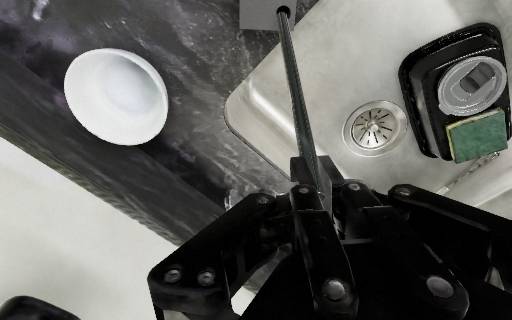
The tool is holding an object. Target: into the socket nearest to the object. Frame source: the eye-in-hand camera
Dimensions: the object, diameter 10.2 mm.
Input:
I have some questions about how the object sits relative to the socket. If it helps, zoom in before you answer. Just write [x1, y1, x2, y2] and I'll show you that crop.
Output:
[220, 0, 320, 100]
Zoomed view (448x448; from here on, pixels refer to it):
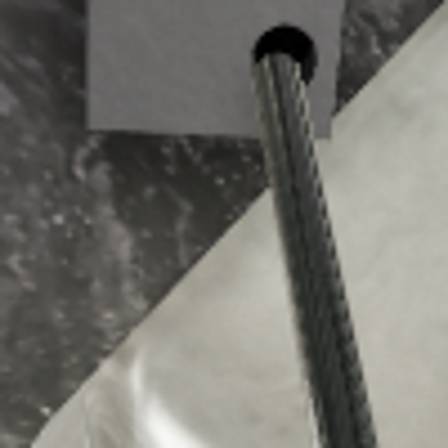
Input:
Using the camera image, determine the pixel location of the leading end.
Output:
(275,76)
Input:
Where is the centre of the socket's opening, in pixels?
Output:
(283,61)
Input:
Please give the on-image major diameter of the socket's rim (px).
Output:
72 px
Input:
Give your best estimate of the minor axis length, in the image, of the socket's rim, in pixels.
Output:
65 px
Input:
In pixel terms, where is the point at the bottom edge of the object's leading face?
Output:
(274,100)
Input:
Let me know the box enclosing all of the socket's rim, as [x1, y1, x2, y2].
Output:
[251, 24, 317, 96]
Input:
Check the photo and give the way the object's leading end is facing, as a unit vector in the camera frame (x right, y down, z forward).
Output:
[-0.03, -0.75, 0.66]
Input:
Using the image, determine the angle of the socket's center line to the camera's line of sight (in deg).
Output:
7°
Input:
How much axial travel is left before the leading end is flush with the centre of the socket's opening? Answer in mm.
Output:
Can't tell exactly from nearly end-on: about 0 to 24 mm. A side view would settle it.
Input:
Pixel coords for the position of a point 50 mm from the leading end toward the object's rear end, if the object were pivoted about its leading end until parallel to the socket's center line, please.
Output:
(279,114)
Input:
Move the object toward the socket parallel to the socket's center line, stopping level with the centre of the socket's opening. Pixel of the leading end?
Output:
(275,74)
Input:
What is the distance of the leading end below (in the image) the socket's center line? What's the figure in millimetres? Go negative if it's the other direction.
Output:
3
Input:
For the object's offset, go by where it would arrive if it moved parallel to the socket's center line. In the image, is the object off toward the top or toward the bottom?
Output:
Bottom
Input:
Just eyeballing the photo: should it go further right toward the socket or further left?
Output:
It should go further right.
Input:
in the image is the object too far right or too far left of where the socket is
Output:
too far left
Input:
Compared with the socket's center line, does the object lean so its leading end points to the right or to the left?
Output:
left
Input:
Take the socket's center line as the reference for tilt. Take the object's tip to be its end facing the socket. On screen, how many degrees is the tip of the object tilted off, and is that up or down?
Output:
17°, up
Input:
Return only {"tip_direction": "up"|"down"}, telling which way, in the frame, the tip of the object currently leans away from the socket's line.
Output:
{"tip_direction": "up"}
